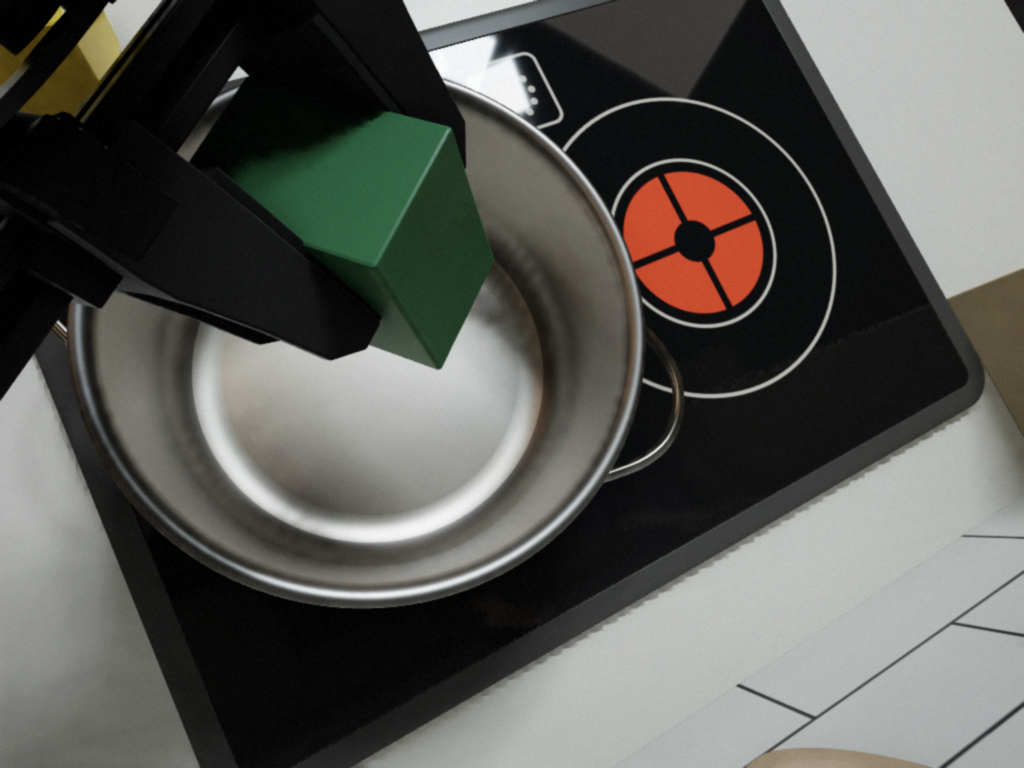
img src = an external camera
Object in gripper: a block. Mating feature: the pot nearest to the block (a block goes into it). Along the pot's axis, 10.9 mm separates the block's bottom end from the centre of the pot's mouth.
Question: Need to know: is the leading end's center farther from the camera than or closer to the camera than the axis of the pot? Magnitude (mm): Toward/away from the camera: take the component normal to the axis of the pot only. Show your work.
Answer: Leading end at (384, 286), pot at (382, 312)
Gap along the axis ≈ 10.9 mm
Pushed straight in, it lands at (383, 304)
Its miss has a component of 8.6 px farther from the camera
Scale that way ≈ 4.41 px/mm
Offset = 8.6 / 4.41 = 2.0 mm
Answer: farther, 2.0 mm

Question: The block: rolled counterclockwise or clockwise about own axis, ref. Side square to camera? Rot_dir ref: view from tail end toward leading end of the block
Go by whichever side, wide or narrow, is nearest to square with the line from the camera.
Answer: counterclockwise

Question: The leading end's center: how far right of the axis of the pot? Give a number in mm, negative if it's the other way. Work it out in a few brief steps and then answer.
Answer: Leading end at (384, 286), pot at (382, 312)
Gap along the axis ≈ 10.9 mm
Pushed straight in, it lands at (383, 304)
Its miss has a component of 0.3 px right
Scale that way ≈ 4.72 px/mm
Offset = 0.3 / 4.72 = 0.1 mm
Answer: 0.1

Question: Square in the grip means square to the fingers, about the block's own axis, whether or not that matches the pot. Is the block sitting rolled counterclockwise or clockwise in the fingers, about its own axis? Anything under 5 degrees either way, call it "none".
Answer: none

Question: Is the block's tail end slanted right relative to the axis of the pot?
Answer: no

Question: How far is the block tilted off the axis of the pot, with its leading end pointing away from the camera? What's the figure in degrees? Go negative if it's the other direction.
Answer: -8

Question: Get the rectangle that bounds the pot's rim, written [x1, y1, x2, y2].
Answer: [84, 75, 634, 592]

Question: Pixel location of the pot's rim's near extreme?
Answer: (356, 593)

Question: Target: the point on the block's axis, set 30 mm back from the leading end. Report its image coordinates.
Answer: (324, 194)

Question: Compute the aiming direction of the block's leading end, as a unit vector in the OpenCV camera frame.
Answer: [0.15, 0.36, 0.92]

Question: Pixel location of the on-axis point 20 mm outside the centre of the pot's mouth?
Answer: (385, 279)

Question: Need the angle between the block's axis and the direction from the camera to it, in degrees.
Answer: 35 degrees

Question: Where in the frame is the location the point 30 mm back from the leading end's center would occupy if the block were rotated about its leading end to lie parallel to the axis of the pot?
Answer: (391, 220)

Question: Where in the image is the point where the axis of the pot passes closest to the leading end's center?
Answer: (383, 295)

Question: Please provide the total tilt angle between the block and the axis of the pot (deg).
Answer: 22 degrees
